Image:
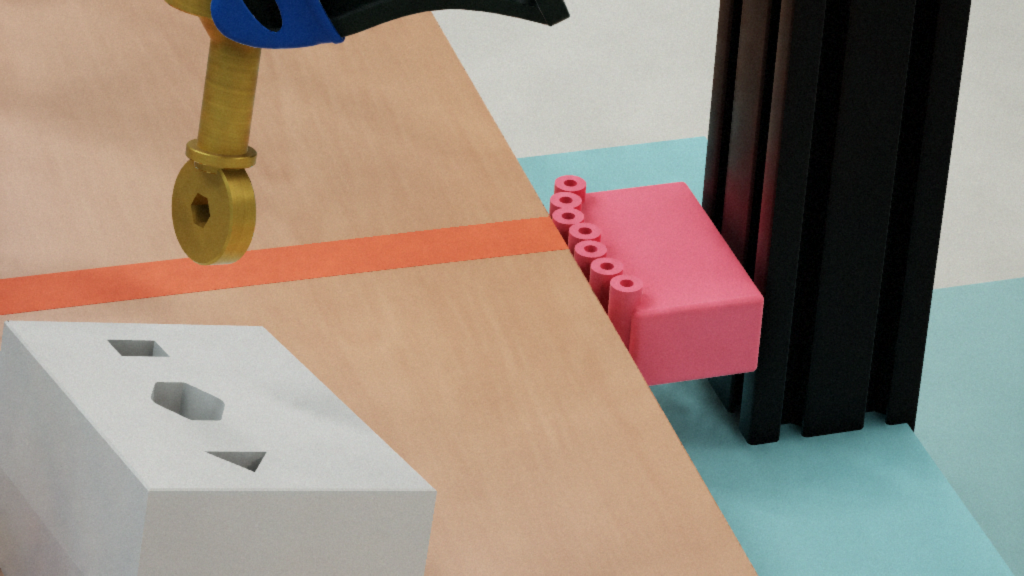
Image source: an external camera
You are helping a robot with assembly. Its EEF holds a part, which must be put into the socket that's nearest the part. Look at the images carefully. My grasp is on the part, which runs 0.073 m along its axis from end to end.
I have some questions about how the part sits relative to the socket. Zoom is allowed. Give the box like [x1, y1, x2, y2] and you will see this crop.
[30, 0, 540, 510]
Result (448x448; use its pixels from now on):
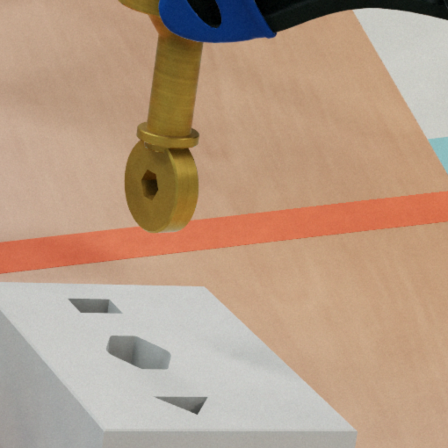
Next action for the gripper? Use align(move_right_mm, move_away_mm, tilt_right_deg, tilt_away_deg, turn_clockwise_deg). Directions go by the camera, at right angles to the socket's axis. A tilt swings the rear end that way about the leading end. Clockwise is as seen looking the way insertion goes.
align(0.1, -10.7, 0, 1, 0)
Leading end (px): (155, 230)
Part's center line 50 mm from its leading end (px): (177, 64)
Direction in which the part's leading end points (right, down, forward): [-0.15, 0.95, 0.28]
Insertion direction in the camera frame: [-0.15, 0.95, 0.27]
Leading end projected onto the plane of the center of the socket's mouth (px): (140, 341)
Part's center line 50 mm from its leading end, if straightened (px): (177, 63)
